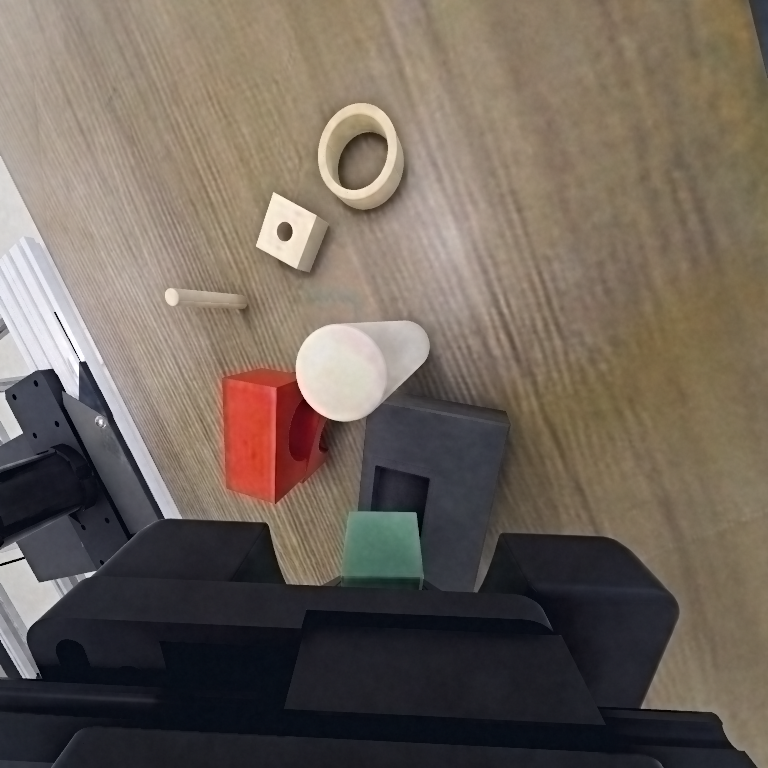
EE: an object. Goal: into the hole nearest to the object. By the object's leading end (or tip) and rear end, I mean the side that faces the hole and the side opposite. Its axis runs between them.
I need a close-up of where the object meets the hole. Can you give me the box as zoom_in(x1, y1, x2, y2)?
zoom_in(250, 430, 520, 700)
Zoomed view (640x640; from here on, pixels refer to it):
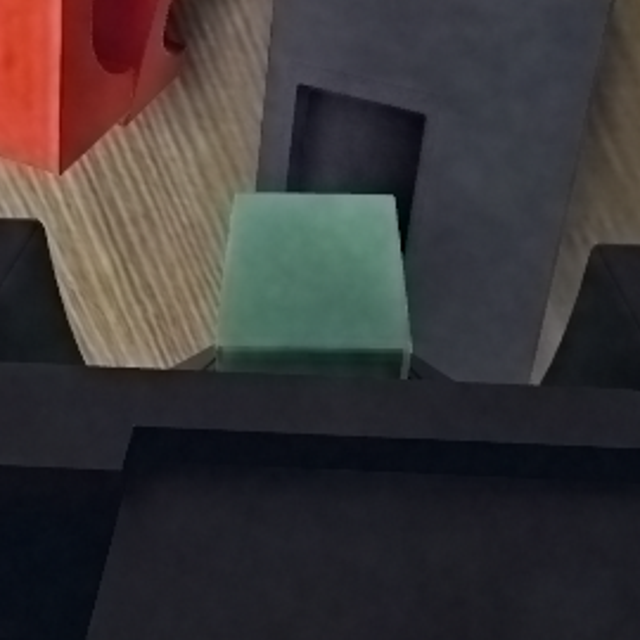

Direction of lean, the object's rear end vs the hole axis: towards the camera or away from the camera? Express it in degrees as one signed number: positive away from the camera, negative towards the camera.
9.2

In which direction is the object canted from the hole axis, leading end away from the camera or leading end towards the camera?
Towards

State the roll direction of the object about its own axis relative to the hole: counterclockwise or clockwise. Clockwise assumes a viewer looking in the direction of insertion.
Counterclockwise

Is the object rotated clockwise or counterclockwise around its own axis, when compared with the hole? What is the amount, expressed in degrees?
3.0° counterclockwise

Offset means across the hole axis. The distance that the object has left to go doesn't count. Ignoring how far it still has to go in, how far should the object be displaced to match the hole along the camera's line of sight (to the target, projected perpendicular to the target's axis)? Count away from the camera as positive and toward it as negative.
+1.4 mm

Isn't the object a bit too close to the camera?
Yes

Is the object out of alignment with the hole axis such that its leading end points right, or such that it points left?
Left

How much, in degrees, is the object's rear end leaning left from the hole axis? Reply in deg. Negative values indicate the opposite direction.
-18.9

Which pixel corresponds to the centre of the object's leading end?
x=311, y=295

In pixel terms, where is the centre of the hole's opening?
x=345, y=211

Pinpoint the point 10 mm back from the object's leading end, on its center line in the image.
x=310, y=345

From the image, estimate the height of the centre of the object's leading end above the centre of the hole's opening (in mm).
28.9

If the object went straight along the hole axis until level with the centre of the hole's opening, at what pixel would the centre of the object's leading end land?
x=345, y=206

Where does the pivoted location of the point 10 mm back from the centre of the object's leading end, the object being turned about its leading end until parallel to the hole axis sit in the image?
x=296, y=334
